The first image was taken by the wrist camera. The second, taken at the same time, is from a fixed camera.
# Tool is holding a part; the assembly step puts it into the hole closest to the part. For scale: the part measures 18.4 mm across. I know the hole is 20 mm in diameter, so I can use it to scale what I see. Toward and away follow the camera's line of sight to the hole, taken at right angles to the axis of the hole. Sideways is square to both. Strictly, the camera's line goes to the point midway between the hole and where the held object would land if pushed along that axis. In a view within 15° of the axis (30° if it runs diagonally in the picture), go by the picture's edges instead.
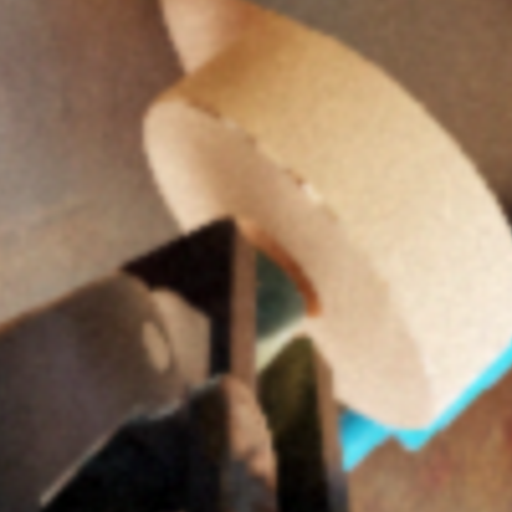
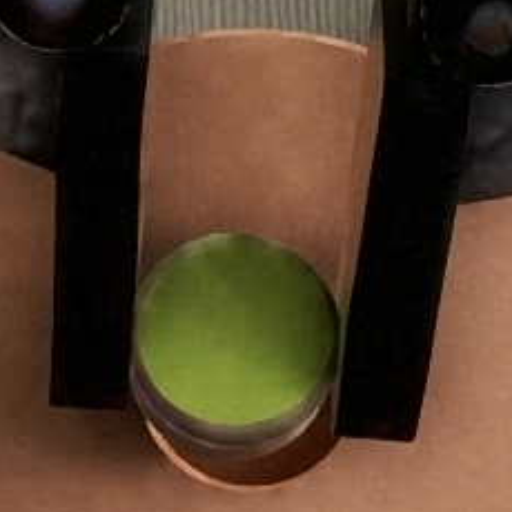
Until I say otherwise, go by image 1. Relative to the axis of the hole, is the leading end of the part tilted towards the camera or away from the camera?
Away
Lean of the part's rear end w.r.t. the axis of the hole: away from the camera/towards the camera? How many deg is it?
4° towards
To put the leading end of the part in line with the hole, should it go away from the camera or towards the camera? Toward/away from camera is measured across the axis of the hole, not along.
Away
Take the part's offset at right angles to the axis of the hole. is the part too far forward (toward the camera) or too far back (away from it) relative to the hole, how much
too far forward, 3 mm
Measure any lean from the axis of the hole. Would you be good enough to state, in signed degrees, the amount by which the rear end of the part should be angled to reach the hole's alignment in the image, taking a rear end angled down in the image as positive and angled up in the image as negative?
-6°
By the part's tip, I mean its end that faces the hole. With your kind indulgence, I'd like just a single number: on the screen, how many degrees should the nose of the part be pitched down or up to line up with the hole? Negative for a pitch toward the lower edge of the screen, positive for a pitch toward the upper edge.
-6°
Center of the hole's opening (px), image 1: (276, 269)
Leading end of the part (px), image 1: (262, 276)
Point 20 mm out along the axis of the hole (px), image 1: (180, 352)
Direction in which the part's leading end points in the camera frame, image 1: [0.64, -0.62, 0.45]
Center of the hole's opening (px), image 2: (247, 382)
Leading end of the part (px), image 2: (228, 361)
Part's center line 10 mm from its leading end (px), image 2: (231, 349)
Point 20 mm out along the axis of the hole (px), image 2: (241, 385)
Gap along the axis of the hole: 3 mm
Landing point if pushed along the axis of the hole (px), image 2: (229, 361)
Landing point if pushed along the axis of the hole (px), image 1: (277, 263)
